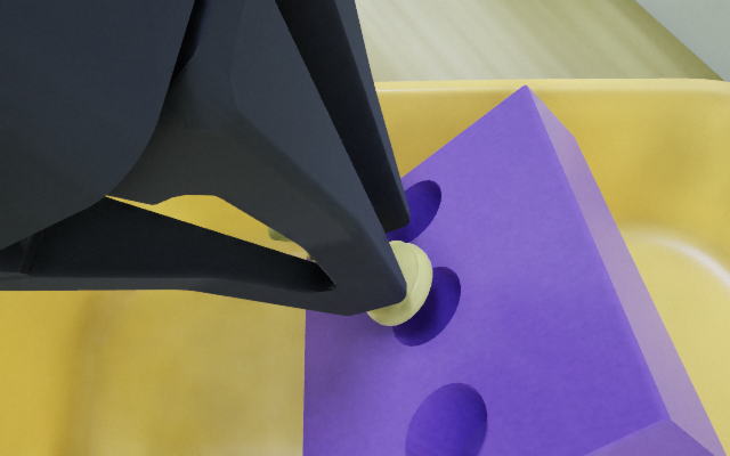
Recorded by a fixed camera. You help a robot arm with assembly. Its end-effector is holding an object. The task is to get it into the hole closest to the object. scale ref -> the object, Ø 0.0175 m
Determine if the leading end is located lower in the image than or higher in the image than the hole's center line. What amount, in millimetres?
0.2 mm higher
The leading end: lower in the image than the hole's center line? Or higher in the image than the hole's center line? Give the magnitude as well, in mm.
0.2 mm higher
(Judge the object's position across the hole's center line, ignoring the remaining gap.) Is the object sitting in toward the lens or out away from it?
out
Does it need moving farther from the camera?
No.
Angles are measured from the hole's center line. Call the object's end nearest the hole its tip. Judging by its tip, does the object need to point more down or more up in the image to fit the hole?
down
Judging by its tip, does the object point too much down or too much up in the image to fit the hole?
up
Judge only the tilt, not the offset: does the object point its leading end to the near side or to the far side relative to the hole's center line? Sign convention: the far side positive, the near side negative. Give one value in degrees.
4
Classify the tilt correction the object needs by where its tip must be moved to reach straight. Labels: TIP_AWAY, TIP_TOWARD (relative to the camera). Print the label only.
TIP_TOWARD
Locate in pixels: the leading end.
(401, 286)
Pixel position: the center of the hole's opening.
(425, 305)
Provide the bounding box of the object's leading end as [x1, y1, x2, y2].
[371, 248, 433, 326]
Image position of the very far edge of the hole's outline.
(404, 290)
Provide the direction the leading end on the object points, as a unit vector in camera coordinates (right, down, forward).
[0.70, 0.43, 0.57]
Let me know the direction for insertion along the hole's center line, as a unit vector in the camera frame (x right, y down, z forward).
[0.69, 0.52, 0.51]
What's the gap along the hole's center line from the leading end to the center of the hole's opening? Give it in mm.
5.9 mm
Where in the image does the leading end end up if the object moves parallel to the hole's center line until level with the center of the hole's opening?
(419, 300)
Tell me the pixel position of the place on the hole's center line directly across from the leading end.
(406, 292)
